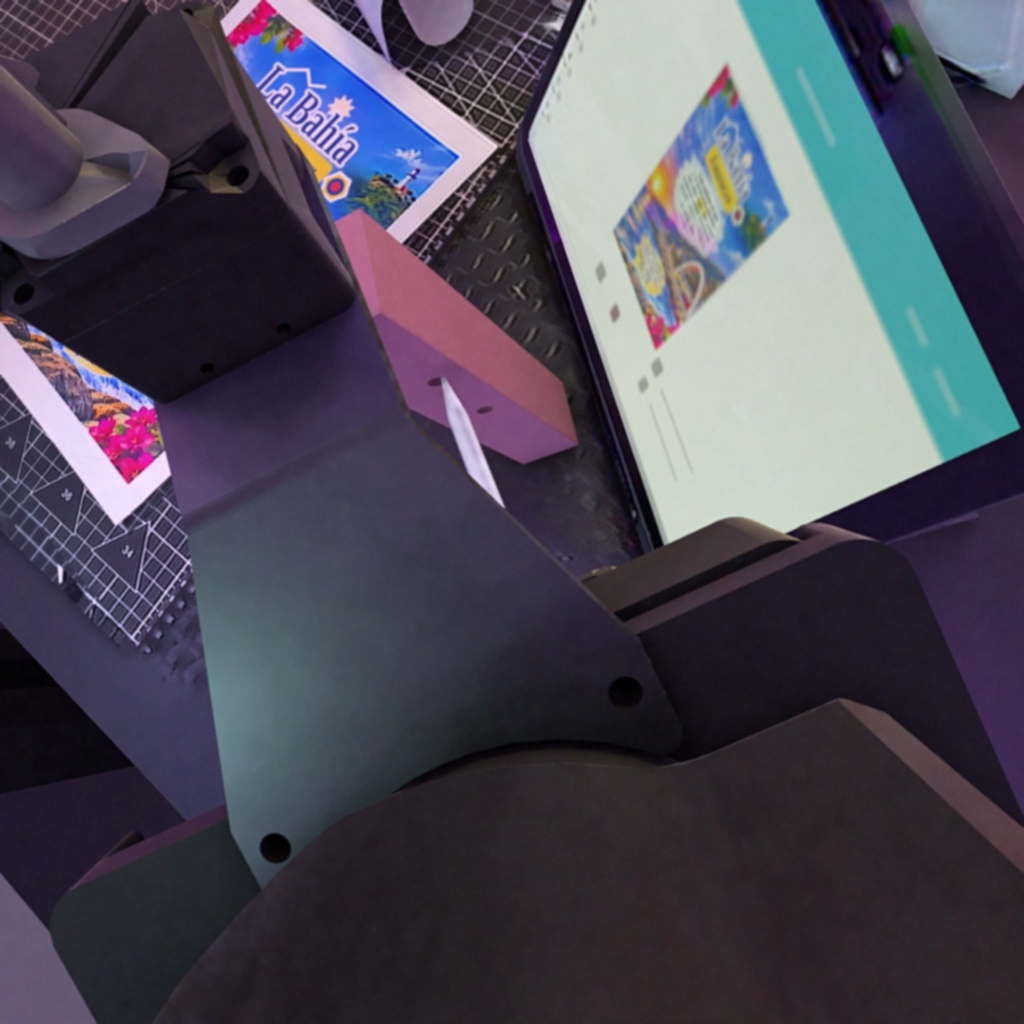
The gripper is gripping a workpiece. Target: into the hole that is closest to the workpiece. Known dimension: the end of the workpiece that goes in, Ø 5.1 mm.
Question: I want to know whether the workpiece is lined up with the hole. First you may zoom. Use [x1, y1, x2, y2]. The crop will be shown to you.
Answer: [330, 340, 480, 490]
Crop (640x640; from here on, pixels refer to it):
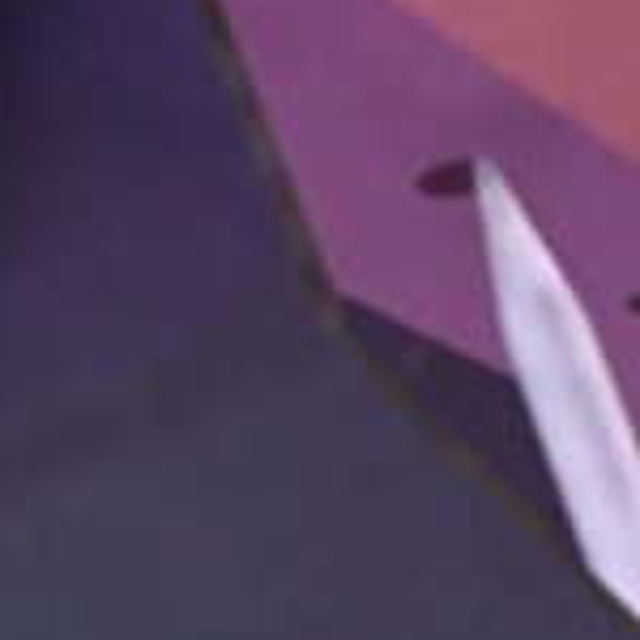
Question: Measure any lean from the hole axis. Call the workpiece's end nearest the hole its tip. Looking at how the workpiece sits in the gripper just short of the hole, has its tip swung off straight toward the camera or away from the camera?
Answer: Its tip has swung 21° away from the camera.
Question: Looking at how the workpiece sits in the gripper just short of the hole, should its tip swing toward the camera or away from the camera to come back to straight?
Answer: Its tip should swing 21° toward the camera.
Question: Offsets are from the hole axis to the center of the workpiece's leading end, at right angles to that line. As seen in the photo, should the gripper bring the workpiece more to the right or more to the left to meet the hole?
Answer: It should bring it more to the left.
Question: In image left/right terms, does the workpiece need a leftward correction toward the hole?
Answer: Yes
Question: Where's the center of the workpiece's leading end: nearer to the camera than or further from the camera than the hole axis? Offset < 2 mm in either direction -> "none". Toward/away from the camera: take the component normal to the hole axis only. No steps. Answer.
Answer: Nearer
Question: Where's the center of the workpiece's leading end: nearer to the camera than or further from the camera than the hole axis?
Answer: Nearer
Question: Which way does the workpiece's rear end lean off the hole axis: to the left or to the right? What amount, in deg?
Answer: 6 deg right
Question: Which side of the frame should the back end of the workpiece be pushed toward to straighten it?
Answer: Left
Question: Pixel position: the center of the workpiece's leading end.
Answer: [480, 160]
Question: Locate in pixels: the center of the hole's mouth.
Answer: [457, 178]
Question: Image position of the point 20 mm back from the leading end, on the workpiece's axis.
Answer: [550, 338]
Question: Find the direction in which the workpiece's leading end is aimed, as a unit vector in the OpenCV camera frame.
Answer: [-0.31, -0.77, 0.56]
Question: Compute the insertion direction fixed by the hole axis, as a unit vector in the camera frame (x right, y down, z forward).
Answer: [-0.22, -0.95, 0.23]
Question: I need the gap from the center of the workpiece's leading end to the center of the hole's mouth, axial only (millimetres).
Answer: 3.1
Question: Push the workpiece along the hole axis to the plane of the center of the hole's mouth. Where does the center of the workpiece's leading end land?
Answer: [473, 124]
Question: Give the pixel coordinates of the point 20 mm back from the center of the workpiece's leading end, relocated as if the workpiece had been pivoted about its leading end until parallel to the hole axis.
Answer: [531, 395]
